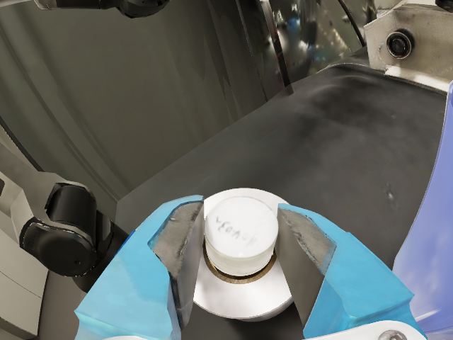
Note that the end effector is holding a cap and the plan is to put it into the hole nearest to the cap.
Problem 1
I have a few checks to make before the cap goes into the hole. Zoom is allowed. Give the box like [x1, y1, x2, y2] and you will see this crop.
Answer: [200, 180, 330, 310]
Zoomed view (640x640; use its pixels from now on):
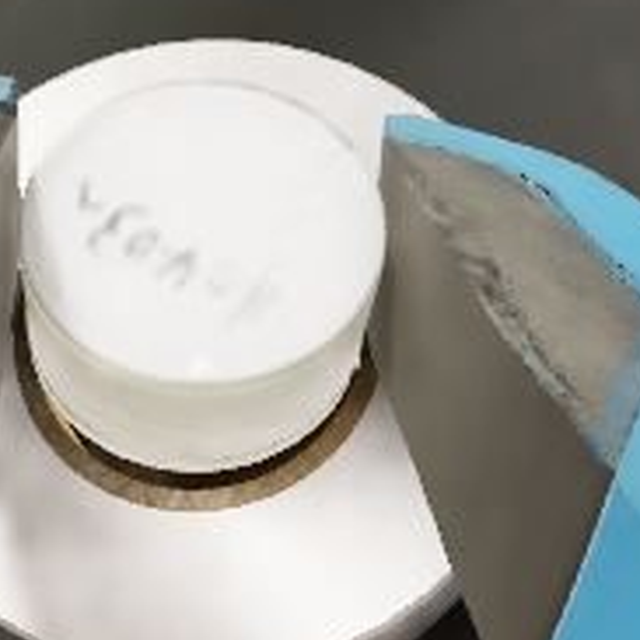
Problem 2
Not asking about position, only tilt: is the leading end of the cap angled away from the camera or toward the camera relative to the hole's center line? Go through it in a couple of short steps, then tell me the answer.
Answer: Leading end at (195, 316)
20 mm back along its center line: (201, 232)
If it were straight, that would be at (179, 258)
The difference has a component of 20.2 px away from the camera
At about 8.61 px/mm, that's 20.2 / 8.61 = 2.3 mm
Its tail end leans asin(2.3 / 20) = 7° that way, so its leading end points toward the camera
Answer: toward
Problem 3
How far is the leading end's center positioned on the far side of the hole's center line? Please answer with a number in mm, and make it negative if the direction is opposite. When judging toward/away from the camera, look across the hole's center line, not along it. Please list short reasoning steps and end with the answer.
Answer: Leading end at (195, 316), hole at (197, 330)
Gap along the axis ≈ 4.9 mm
Pushed straight in, it lands at (199, 328)
Its miss has a component of 0.9 px away from the camera
Scale that way ≈ 7.36 px/mm
Offset = 0.9 / 7.36 = 0.1 mm
Answer: +0.1
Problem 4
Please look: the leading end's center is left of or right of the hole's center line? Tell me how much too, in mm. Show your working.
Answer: Leading end at (195, 316), hole at (197, 330)
Gap along the axis ≈ 4.9 mm
Pushed straight in, it lands at (199, 328)
Its miss has a component of 2.5 px right
Scale that way ≈ 7.96 px/mm
Offset = 2.5 / 7.96 = 0.3 mm
Answer: 0.3 mm right
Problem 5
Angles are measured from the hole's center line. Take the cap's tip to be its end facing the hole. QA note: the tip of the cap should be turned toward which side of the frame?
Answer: Right
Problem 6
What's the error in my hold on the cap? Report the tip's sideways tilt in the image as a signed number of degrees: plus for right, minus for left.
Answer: -9°
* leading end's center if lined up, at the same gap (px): (193, 318)
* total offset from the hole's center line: 0.3 mm
